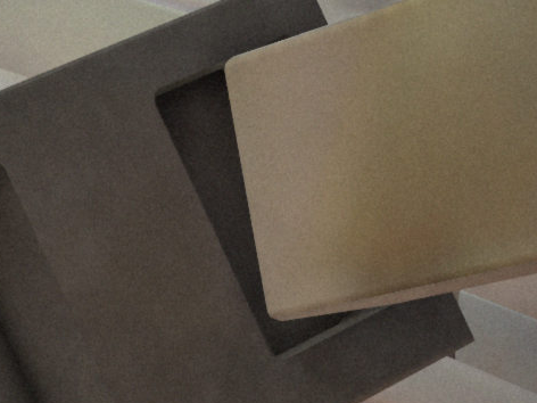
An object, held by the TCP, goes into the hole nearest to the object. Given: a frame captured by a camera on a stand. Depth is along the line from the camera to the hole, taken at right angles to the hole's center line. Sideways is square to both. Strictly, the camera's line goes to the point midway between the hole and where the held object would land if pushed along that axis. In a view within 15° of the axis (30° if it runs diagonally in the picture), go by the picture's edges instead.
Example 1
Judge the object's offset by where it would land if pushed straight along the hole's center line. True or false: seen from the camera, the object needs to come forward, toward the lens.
True
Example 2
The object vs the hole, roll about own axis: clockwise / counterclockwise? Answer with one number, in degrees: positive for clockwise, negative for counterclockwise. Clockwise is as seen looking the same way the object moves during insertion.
14
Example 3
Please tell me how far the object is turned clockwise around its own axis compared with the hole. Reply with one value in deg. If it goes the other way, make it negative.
14
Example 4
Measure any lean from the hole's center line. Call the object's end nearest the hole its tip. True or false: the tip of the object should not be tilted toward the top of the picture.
True
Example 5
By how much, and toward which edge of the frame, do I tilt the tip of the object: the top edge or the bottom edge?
6° toward the bottom edge
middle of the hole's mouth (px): (284, 194)
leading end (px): (308, 183)
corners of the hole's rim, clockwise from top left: (149, 92), (293, 31), (414, 292), (276, 364)
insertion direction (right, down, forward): [-0.55, 0.24, 0.80]
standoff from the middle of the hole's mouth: 6 mm
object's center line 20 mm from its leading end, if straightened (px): (382, 149)
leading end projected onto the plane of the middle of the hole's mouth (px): (288, 193)
